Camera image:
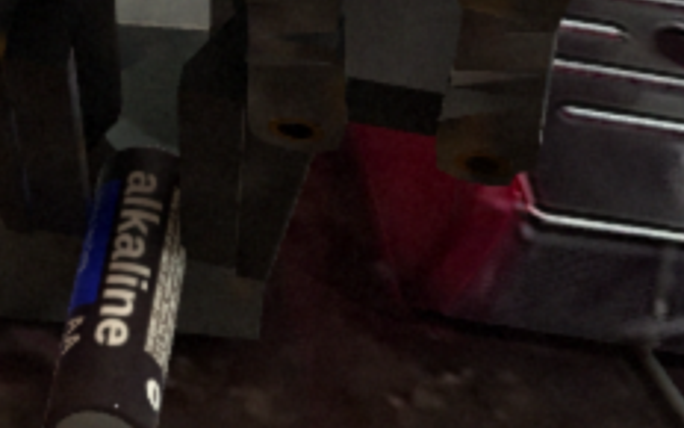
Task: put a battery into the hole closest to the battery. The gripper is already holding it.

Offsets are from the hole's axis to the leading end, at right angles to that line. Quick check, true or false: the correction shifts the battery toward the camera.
True
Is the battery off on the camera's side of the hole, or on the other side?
the other side
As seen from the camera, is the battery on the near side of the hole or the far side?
far
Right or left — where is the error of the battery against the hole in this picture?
Left
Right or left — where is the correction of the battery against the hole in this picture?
Right
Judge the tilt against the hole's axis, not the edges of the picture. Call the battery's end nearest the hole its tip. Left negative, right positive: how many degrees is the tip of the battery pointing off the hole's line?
3°
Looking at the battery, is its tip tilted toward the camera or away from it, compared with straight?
toward
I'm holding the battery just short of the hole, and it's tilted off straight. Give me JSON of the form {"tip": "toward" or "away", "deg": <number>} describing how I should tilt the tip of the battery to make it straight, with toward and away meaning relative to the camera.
{"tip": "away", "deg": 5}
